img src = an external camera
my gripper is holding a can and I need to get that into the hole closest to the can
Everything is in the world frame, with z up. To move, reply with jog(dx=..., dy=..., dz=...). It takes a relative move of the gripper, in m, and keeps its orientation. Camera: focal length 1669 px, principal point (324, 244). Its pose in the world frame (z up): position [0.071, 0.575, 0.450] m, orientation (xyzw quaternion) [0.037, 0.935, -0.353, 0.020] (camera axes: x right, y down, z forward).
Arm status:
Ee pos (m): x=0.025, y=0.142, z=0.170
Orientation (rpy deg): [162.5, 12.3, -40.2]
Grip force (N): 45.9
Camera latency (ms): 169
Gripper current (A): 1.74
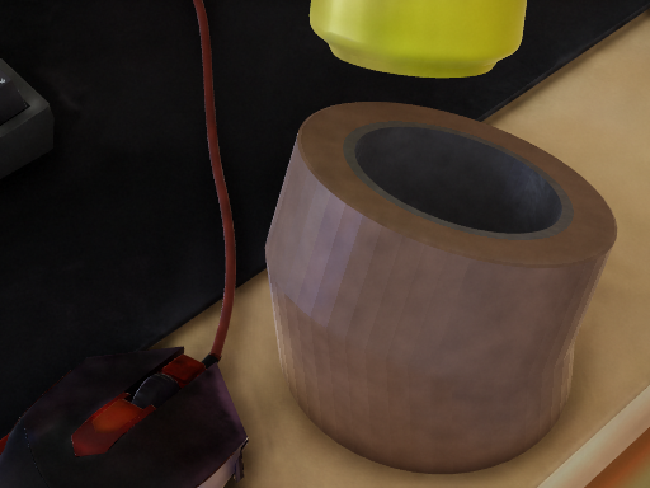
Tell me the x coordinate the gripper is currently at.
0.025 m
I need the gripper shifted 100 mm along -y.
jog(dx=0.000, dy=-0.100, dz=0.000)
